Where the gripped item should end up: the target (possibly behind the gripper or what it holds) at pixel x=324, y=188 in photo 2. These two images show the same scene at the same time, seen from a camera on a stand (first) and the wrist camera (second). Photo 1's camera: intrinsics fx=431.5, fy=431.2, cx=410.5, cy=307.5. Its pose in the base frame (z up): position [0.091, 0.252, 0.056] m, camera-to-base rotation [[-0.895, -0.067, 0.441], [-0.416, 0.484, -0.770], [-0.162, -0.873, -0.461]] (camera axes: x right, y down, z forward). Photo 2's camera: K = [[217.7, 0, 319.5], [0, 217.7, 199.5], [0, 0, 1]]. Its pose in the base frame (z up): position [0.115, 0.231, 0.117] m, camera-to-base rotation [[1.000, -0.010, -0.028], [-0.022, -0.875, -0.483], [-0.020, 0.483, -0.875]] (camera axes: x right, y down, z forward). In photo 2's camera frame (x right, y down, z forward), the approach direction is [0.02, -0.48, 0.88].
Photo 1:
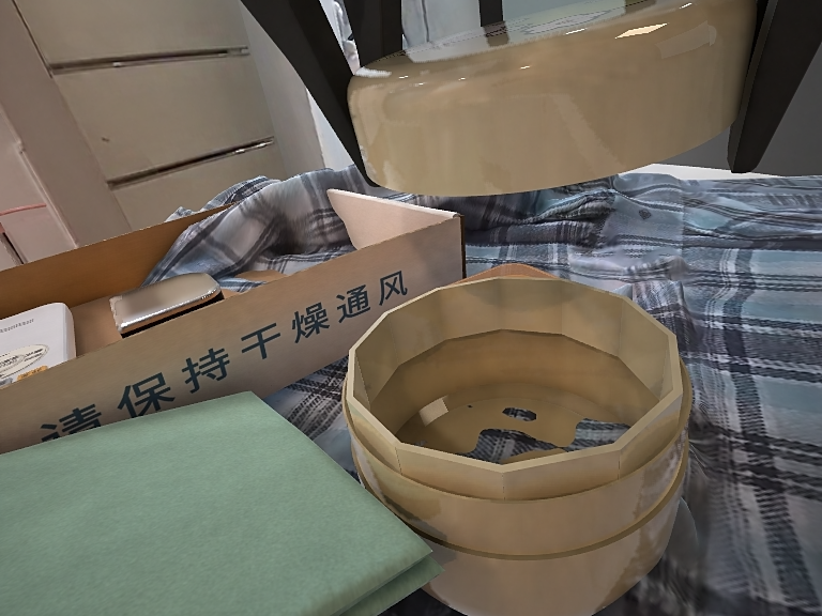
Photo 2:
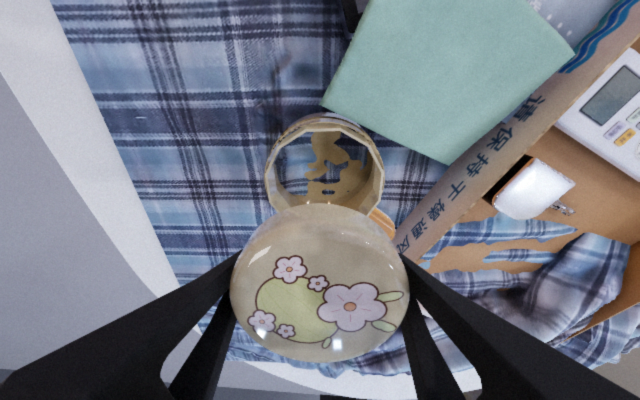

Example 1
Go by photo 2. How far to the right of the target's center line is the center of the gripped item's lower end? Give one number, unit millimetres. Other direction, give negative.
-1.5
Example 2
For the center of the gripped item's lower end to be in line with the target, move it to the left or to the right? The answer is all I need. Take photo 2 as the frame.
Right
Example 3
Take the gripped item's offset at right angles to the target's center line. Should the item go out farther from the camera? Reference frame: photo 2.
No
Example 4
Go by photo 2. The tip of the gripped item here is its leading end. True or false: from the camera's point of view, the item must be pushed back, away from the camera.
False
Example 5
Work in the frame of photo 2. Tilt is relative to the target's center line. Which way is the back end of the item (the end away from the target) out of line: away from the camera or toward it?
Toward it
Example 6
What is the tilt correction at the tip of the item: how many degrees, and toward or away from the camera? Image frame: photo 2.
7° toward the camera
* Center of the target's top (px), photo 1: [499, 343]
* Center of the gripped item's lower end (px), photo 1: [529, 127]
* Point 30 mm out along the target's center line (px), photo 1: [488, 207]
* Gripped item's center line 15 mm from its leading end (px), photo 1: [524, 50]
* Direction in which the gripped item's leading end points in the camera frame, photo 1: [0.22, 0.81, 0.55]
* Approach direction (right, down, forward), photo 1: [0.16, 0.87, 0.46]
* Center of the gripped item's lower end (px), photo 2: [319, 275]
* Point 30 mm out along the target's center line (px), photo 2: [324, 216]
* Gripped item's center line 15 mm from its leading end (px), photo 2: [319, 299]
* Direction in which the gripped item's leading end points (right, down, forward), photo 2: [0.01, -0.37, 0.93]
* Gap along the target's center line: 39.6 mm
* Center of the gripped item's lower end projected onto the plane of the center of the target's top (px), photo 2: [321, 226]
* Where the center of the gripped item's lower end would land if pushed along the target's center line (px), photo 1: [535, 287]
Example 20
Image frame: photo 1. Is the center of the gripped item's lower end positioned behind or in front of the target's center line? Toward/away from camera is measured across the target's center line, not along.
Behind
